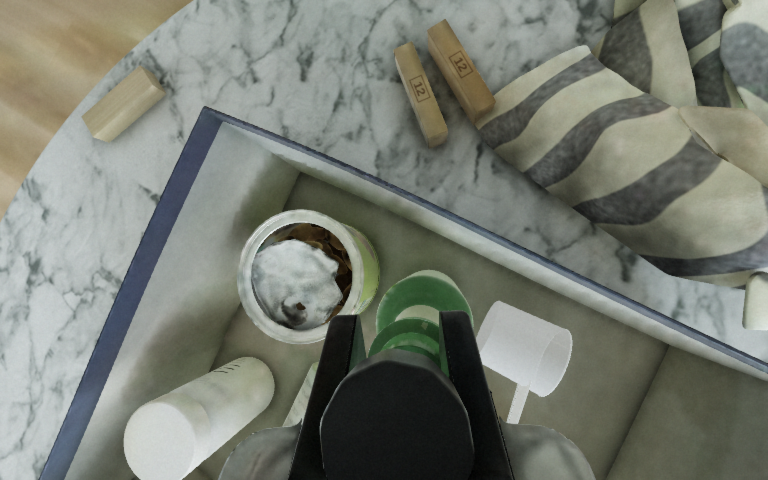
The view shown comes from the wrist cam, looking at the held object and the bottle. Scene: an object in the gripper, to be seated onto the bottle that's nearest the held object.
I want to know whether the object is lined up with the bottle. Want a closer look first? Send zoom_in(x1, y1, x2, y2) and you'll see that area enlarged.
zoom_in(290, 240, 530, 480)
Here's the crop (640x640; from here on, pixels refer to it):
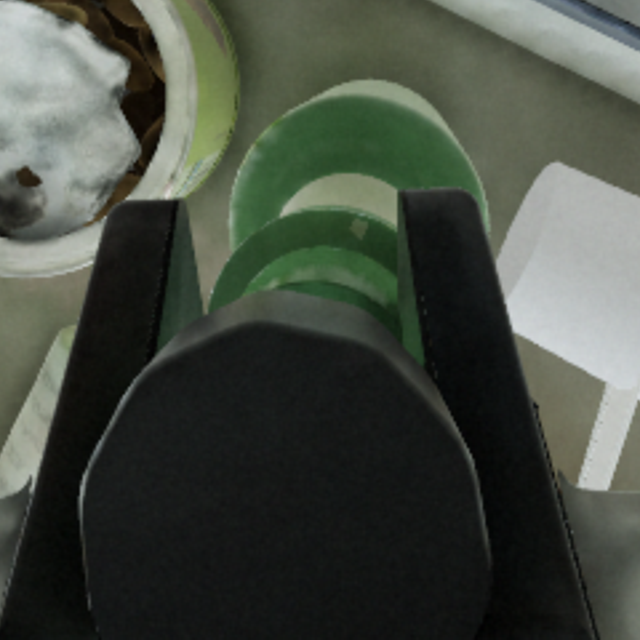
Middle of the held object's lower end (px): x=290, y=456
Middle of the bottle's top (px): x=316, y=389
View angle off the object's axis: 17.3°
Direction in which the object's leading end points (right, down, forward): [0.10, 0.17, 0.98]
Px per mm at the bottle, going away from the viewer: 10.7
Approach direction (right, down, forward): [0.16, 0.06, 0.98]
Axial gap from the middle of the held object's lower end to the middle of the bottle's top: 22 mm
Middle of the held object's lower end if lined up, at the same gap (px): x=287, y=505
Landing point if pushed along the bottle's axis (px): x=318, y=352
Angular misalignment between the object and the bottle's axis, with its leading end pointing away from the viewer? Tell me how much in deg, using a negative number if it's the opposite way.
7.3
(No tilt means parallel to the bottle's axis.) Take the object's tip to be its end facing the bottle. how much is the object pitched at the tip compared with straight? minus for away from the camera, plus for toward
-7.3°
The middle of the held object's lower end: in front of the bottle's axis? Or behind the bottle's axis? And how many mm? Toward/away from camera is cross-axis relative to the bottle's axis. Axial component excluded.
3 mm in front
